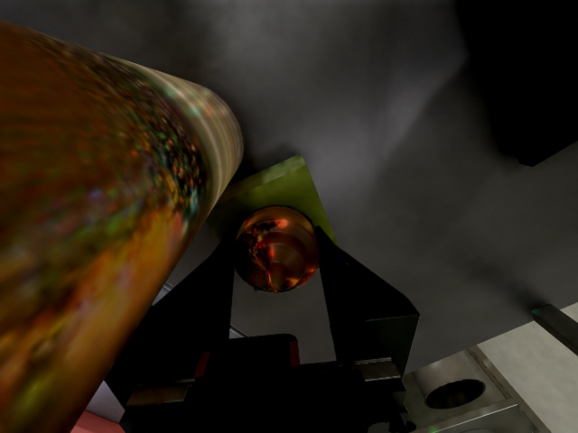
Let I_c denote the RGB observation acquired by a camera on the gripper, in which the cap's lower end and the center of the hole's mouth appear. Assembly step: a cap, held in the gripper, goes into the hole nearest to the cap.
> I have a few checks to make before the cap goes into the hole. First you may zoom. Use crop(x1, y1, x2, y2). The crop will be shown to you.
crop(180, 160, 370, 350)
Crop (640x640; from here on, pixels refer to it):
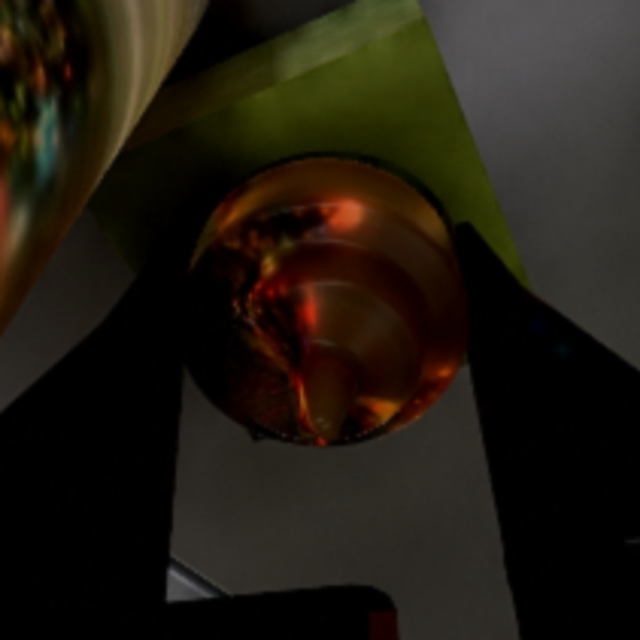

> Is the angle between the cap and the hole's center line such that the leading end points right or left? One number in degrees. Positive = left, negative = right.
-1

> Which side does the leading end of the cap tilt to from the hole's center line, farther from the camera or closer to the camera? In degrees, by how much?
5 deg farther

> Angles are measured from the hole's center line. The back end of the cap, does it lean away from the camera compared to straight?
No

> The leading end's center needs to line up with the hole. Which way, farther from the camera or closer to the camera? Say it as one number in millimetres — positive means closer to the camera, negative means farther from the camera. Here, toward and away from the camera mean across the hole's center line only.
0

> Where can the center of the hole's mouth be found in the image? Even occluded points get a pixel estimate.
(331, 269)

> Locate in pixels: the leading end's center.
(325, 279)

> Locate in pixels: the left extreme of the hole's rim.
(199, 272)

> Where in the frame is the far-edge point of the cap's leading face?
(327, 386)

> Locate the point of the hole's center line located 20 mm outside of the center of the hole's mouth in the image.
(332, 324)

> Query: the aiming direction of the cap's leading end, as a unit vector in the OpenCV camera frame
[-0.05, -0.38, 0.92]

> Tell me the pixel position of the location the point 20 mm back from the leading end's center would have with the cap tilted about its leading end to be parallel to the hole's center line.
(326, 338)

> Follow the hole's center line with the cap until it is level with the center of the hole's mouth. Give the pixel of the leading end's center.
(325, 268)
